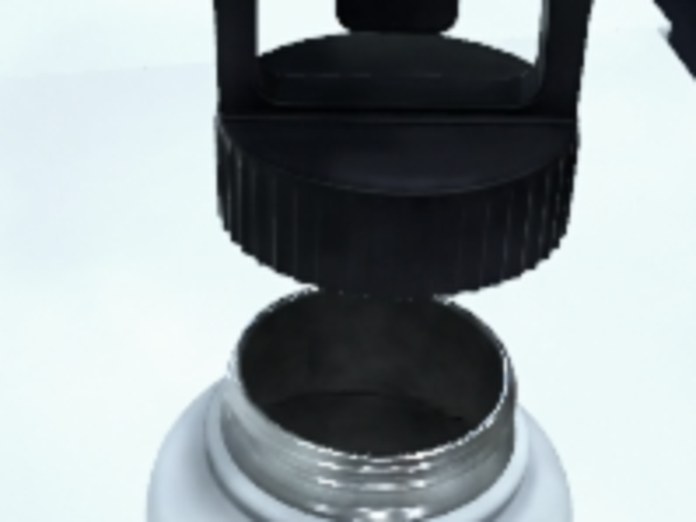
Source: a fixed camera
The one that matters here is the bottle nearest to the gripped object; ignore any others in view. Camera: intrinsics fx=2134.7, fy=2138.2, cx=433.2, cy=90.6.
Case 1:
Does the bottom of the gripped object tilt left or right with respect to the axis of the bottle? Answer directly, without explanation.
Right

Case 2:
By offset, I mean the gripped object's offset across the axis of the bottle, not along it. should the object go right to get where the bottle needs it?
no

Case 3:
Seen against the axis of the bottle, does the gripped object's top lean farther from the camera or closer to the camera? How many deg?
Farther, 5°

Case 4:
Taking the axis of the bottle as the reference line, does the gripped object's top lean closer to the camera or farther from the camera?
Farther
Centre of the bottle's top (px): (373, 364)
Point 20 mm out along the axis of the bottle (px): (380, 284)
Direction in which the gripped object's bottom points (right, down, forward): [-0.05, 0.90, 0.44]

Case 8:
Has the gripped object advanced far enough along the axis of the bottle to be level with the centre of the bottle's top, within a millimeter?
No
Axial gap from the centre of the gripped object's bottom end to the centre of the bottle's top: 38.2 mm
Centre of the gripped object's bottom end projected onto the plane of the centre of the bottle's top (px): (379, 362)
